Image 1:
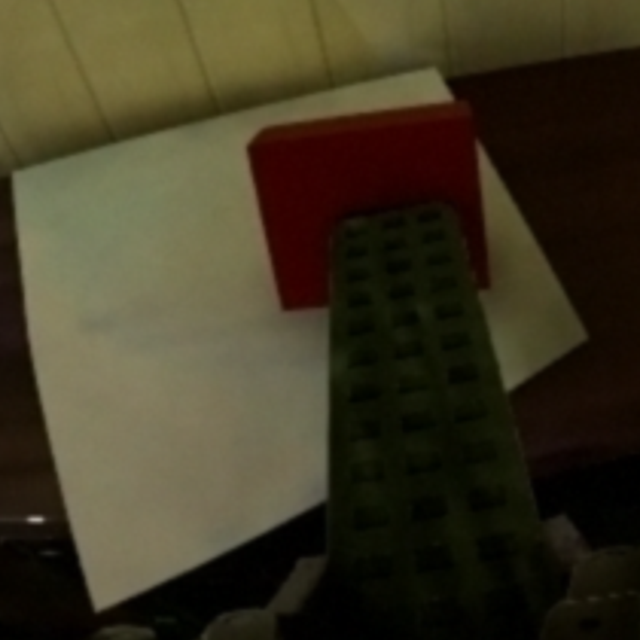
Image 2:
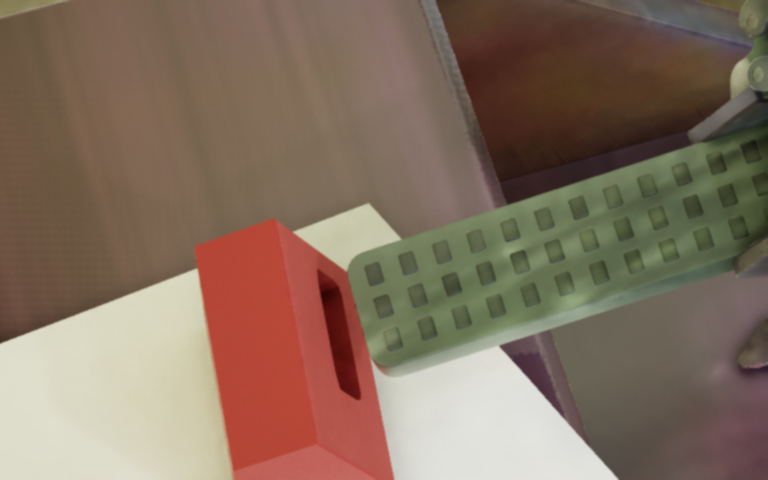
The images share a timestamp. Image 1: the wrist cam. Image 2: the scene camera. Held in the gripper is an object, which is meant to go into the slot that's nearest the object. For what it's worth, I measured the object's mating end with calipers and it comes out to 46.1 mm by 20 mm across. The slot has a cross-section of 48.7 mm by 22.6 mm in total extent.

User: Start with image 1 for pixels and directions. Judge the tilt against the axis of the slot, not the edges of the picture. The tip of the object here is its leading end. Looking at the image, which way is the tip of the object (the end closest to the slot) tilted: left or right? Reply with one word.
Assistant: left
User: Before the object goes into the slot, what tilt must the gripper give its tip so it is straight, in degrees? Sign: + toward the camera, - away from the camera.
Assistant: -11°
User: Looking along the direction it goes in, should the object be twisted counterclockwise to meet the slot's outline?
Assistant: No.
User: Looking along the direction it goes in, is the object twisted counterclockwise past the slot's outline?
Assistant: Yes.
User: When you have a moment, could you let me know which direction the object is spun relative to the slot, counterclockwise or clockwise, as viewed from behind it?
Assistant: Counterclockwise
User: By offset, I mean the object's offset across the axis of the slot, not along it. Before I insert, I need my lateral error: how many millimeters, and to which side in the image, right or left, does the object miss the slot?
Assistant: 2 mm, left
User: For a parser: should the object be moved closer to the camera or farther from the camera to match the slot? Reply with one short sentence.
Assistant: It should be moved farther from the camera.
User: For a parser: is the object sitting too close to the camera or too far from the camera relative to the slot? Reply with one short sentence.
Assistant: It is too close to the camera.
